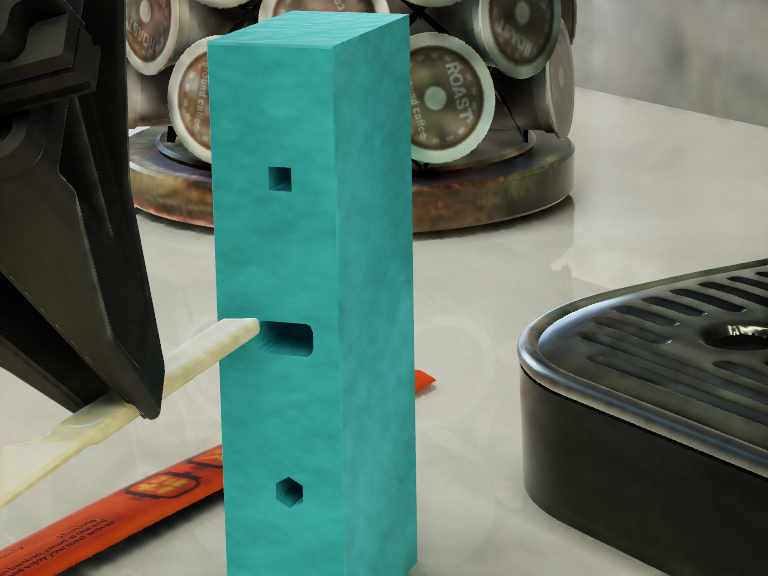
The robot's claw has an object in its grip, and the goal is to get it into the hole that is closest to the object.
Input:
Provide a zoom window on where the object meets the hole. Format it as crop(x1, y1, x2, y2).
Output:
crop(150, 200, 370, 420)
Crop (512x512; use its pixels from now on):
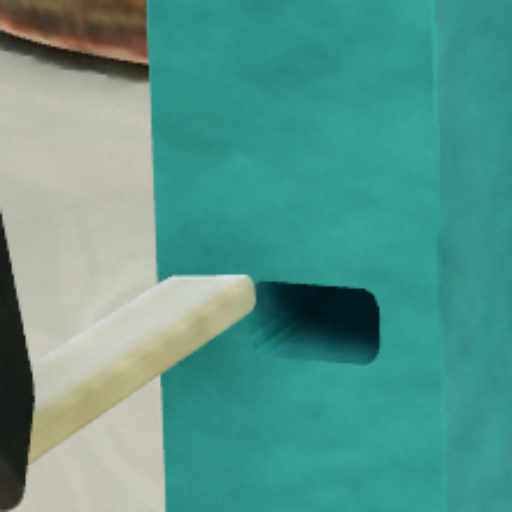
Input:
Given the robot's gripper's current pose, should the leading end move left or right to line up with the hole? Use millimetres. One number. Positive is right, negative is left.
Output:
6
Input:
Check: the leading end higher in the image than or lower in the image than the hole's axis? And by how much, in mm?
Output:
Higher, 5 mm
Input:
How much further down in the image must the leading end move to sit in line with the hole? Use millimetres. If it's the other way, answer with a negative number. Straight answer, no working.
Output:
5
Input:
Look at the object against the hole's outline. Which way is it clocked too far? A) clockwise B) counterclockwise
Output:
B
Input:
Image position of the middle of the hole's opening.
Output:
[313, 322]
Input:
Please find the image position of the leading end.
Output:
[216, 289]
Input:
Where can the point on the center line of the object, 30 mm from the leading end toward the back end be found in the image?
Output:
[85, 377]
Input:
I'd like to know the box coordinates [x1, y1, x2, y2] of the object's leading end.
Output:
[172, 270, 261, 308]
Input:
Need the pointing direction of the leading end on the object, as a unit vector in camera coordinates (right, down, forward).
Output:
[0.33, -0.24, 0.91]
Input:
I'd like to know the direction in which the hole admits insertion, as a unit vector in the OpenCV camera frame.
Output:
[0.33, -0.24, 0.91]
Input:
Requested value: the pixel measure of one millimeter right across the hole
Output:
9.9
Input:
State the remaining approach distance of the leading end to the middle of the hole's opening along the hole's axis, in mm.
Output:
10 mm
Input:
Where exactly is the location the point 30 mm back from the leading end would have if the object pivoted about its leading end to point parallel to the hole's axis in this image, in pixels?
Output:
[84, 378]
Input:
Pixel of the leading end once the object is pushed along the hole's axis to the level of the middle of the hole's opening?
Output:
[255, 263]
